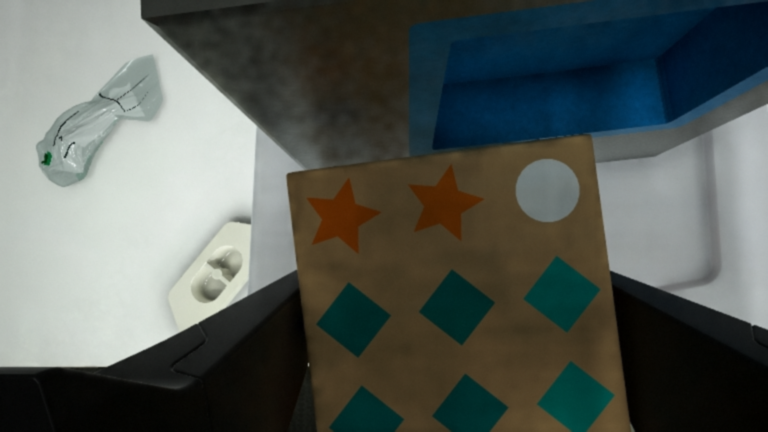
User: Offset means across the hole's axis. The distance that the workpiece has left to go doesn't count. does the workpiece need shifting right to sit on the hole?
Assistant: yes
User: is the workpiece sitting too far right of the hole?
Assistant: no
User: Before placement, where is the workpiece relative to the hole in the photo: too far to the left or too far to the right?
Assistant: It's too far to the left.
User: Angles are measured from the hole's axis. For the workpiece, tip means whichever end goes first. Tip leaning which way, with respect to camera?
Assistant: Toward the camera.
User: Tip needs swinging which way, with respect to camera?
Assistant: Away from the camera.
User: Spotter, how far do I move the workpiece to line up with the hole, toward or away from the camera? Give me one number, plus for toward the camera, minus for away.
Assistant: +17 mm
